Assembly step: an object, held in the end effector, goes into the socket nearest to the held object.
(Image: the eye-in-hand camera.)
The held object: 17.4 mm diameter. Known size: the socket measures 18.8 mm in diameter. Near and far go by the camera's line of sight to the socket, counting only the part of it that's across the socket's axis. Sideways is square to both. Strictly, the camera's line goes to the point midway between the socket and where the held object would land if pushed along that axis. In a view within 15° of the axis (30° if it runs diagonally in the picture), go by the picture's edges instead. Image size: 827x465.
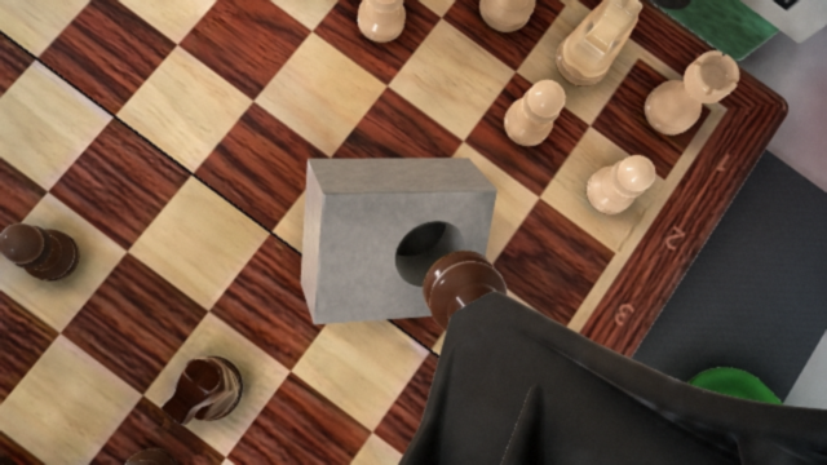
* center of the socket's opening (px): (431, 254)
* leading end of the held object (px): (459, 285)
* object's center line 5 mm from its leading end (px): (466, 295)
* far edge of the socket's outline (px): (447, 280)
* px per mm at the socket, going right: 4.0
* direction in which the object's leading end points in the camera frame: [-0.23, -0.39, 0.89]
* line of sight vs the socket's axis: 35.4°
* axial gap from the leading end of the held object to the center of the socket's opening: 20 mm
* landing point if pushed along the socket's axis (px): (432, 242)

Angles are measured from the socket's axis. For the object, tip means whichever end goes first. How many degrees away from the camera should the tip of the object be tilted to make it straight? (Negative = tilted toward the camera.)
-6.1°

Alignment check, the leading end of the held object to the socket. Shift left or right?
left

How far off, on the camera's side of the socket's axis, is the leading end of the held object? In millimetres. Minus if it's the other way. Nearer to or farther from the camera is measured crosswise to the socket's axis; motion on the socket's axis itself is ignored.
+3
